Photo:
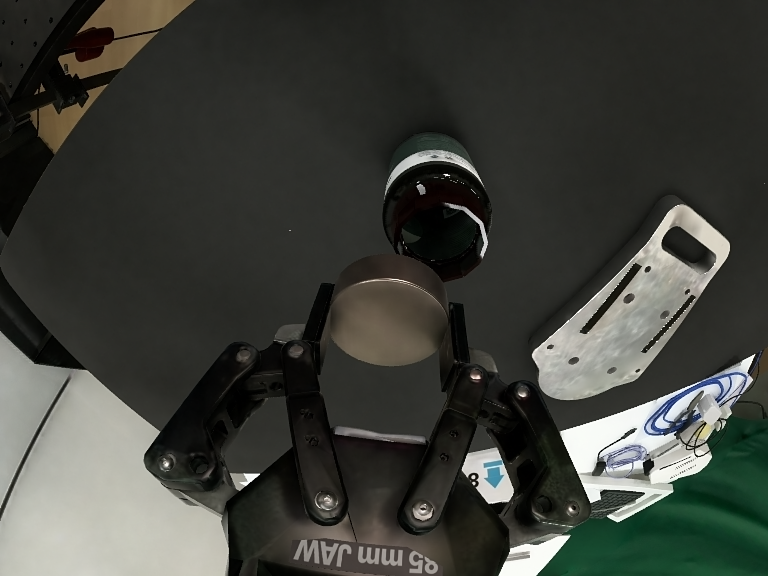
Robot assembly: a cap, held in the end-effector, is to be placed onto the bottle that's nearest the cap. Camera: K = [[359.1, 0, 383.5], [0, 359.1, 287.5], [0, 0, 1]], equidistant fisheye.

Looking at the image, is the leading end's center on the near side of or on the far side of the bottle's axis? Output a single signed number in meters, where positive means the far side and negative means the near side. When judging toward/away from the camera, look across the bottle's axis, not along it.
0.014

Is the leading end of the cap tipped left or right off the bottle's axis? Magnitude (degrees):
right, 1 degree

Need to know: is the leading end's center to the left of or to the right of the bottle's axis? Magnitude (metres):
left, 0.026 m

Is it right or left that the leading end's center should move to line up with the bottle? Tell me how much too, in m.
right, 0.026 m

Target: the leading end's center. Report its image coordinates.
(389, 301)

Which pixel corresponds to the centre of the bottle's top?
(441, 245)

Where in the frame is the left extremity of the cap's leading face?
(333, 301)

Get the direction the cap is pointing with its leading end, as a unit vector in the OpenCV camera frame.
[0.07, -0.64, 0.77]

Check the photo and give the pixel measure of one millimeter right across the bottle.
2.0

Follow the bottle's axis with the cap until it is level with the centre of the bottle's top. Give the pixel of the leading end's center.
(392, 268)

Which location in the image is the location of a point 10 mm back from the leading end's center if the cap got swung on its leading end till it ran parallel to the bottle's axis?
(388, 315)

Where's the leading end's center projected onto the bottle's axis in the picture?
(445, 276)
